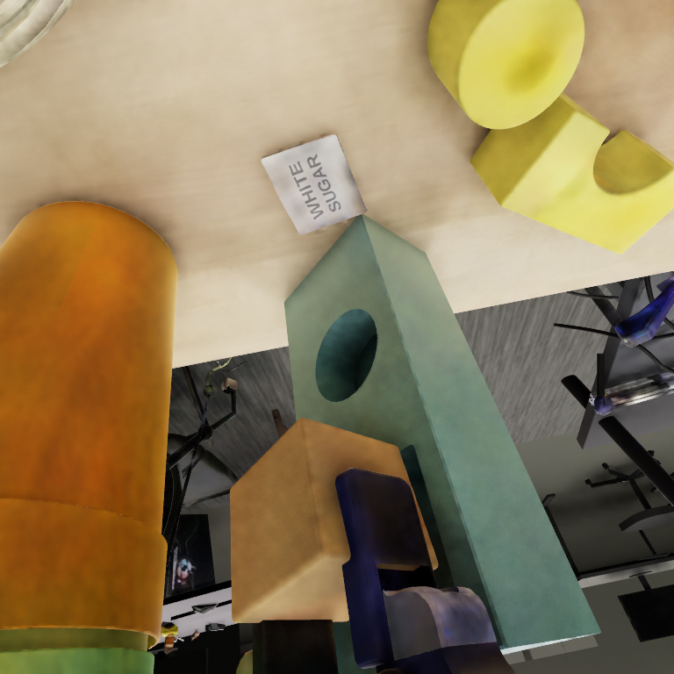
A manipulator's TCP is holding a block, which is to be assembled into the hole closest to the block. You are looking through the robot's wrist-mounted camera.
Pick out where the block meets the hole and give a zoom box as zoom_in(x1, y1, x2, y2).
zoom_in(260, 360, 560, 660)
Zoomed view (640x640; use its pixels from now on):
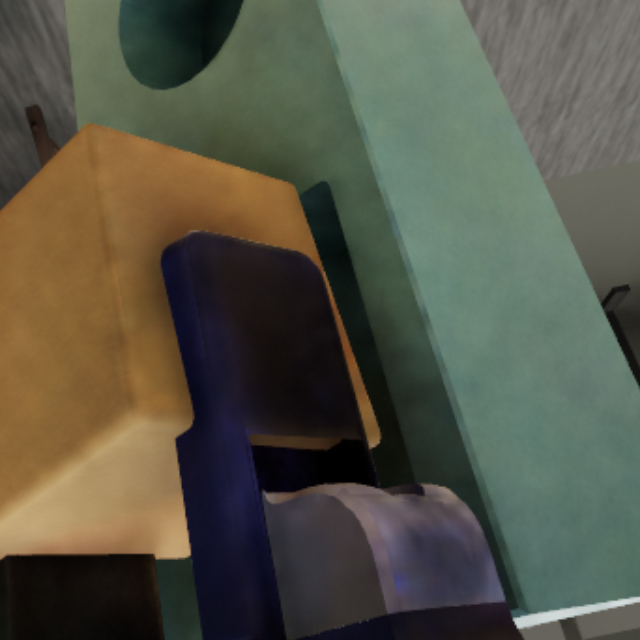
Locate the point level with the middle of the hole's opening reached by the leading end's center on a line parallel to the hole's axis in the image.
(259, 365)
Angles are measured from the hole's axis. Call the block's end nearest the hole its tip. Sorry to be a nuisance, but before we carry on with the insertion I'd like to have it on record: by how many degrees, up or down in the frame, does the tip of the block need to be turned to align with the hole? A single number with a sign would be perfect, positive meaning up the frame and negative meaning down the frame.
+3°
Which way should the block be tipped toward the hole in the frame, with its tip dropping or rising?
rising
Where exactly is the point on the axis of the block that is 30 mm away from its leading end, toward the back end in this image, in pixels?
(63, 338)
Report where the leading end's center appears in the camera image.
(243, 364)
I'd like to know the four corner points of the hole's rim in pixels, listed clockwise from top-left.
(151, 289), (326, 177), (419, 490), (191, 569)
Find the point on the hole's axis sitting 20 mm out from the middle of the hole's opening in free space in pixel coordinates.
(146, 362)
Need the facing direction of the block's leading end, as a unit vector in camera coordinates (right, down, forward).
[0.77, 0.35, 0.53]
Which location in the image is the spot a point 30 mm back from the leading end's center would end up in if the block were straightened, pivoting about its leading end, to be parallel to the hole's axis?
(60, 350)
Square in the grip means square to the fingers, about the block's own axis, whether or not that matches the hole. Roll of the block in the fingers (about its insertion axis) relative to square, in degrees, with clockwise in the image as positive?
-6°
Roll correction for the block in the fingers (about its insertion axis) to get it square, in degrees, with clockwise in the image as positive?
6°
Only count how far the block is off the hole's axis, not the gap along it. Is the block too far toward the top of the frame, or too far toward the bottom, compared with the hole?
Too far toward the top
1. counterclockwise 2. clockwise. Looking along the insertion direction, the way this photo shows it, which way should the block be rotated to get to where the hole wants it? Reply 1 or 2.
2
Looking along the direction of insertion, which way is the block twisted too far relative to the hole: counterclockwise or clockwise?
counterclockwise
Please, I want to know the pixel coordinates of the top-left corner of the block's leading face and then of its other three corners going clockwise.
(139, 309), (296, 181), (389, 441), (186, 561)
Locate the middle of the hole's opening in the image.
(260, 371)
